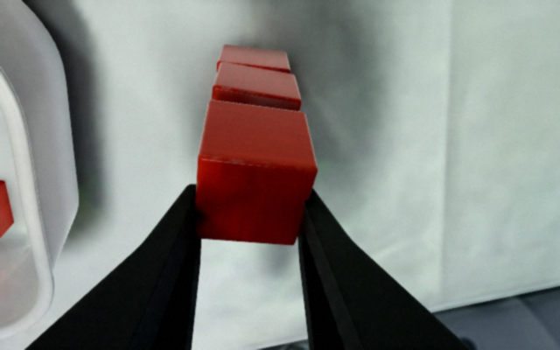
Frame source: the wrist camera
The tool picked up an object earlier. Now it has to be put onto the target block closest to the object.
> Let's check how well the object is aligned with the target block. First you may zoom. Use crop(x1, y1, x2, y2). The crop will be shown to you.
crop(140, 20, 350, 230)
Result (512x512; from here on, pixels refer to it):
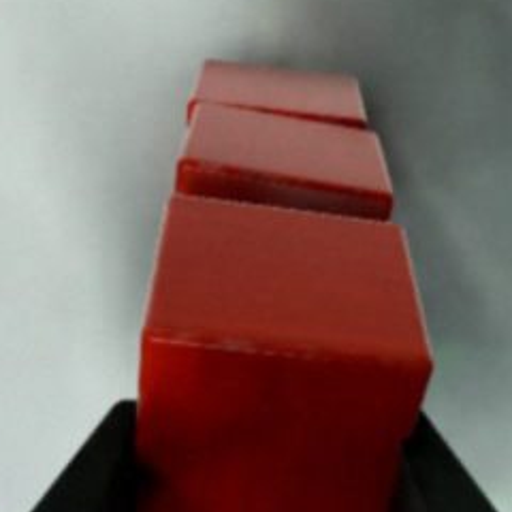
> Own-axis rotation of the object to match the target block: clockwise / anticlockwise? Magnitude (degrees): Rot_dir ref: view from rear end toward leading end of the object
Clockwise, 1°
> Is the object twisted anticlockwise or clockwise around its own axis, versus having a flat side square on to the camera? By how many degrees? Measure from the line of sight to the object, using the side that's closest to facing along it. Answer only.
Clockwise, 8°
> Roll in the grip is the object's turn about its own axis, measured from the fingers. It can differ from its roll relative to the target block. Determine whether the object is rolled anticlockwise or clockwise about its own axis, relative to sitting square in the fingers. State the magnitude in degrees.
Clockwise, 8°
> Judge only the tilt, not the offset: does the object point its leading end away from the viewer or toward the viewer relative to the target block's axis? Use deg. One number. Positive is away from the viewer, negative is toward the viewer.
-7
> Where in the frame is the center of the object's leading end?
(272,304)
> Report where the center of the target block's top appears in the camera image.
(271,276)
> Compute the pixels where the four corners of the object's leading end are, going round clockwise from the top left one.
(167,189), (405,221), (359,398), (154,377)
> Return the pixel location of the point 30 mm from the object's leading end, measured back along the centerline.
(272,450)
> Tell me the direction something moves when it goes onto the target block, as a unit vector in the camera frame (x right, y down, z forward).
[-0.05, -0.53, 0.84]
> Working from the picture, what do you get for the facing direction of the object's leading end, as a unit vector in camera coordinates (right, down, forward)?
[-0.06, -0.63, 0.77]
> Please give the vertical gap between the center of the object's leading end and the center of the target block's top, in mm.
9.0 mm
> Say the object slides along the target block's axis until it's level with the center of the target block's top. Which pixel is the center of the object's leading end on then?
(273,276)
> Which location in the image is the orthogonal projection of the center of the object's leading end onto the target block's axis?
(270,304)
